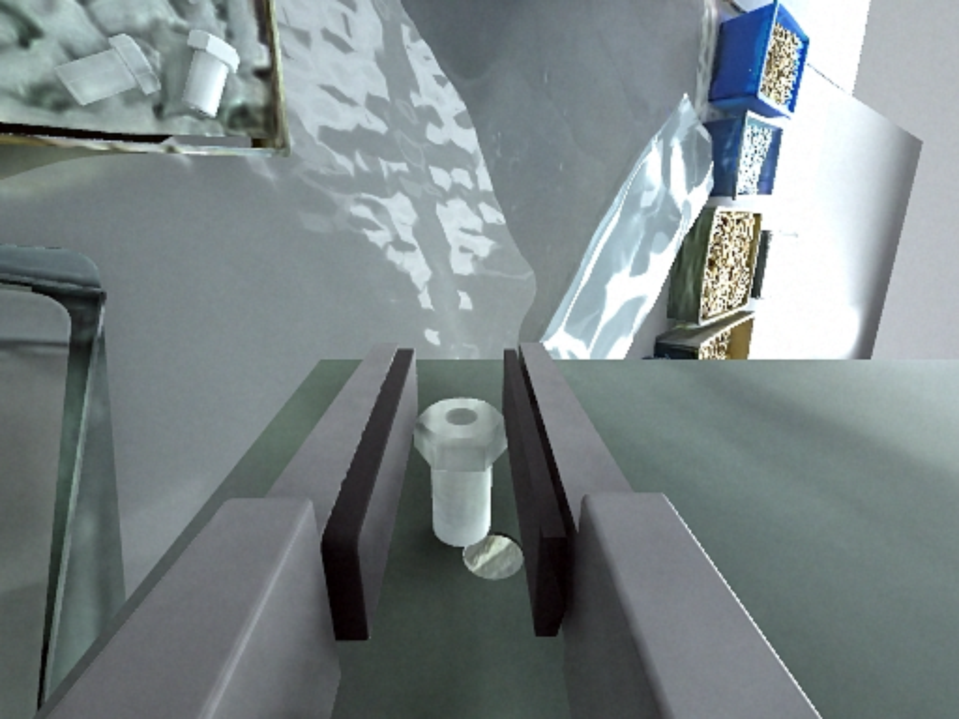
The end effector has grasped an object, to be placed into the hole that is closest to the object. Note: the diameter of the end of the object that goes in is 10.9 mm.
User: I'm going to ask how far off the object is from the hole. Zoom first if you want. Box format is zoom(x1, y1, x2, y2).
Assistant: zoom(370, 390, 630, 650)
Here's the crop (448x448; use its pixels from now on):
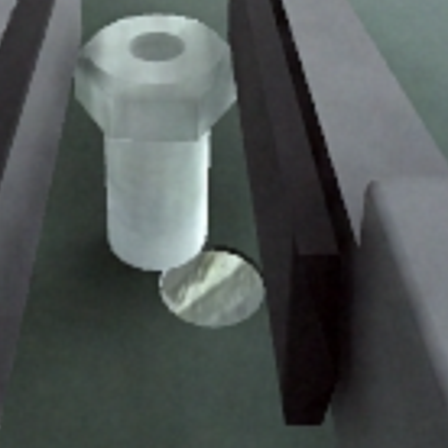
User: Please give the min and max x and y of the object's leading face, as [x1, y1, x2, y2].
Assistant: [108, 203, 206, 275]
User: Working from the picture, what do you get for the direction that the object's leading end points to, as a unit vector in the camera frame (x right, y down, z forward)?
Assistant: [-0.01, 0.92, 0.40]
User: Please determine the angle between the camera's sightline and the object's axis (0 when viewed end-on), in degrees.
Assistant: 46
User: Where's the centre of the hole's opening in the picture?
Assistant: (212, 283)
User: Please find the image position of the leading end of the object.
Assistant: (157, 237)
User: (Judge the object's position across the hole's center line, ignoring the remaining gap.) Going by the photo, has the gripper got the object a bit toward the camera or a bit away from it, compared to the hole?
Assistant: A bit away from the camera, 4.9 mm.
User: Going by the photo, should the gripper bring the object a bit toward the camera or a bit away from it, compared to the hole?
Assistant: A bit toward the camera, 4.9 mm.
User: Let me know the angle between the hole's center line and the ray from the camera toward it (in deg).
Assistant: 43
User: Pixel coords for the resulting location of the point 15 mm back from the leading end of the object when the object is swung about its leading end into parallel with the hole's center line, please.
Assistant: (155, 128)
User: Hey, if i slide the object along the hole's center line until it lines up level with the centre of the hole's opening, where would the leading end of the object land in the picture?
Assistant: (157, 249)
